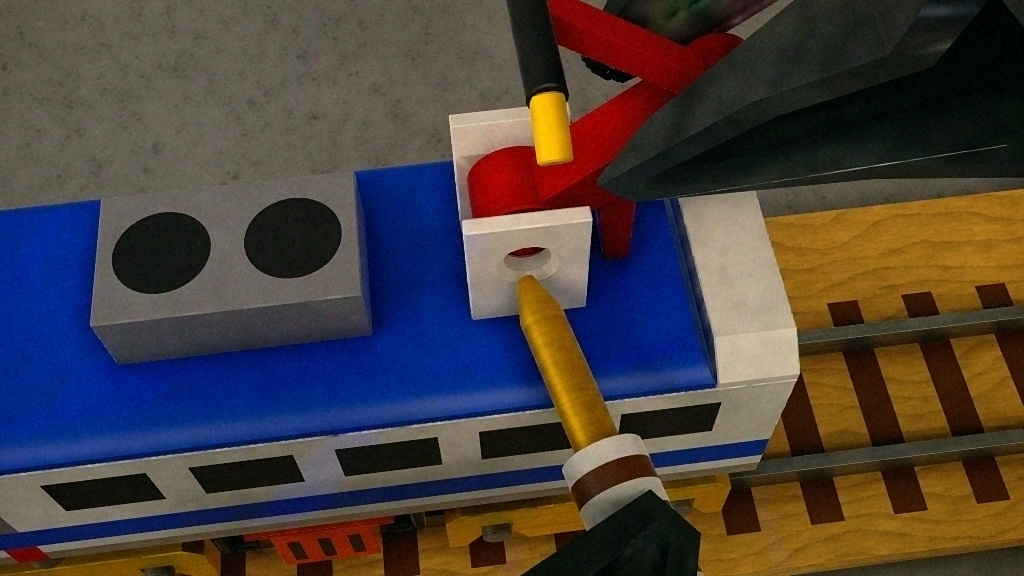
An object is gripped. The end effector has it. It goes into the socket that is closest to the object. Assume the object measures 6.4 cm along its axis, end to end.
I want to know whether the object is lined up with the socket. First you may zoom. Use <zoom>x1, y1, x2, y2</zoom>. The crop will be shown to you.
<zoom>350, 240, 590, 480</zoom>
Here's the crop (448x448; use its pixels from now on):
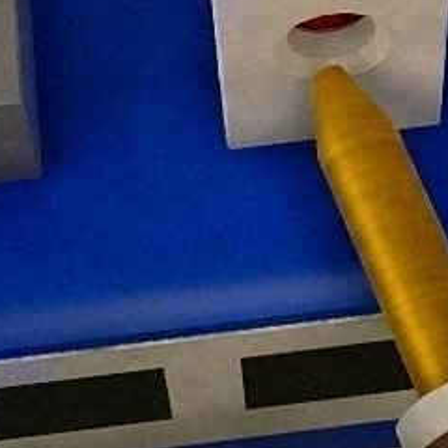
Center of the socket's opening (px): [333, 45]
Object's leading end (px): [327, 74]
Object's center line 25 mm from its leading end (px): [424, 297]
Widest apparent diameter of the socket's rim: 104 px
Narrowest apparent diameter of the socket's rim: 55 px
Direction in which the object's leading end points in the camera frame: [-0.34, -0.81, 0.48]
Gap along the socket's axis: 1.4 mm
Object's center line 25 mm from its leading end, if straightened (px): [363, 311]
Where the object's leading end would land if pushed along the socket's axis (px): [325, 62]
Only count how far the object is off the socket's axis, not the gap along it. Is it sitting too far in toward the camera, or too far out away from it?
Too far out away from it
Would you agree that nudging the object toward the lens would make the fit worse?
No
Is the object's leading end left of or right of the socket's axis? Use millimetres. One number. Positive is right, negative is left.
-1.0
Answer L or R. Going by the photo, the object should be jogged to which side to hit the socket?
R
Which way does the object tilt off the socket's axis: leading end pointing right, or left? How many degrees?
Left, 13.0°
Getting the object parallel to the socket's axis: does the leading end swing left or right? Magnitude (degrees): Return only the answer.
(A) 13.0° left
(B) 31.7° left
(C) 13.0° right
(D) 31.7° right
C
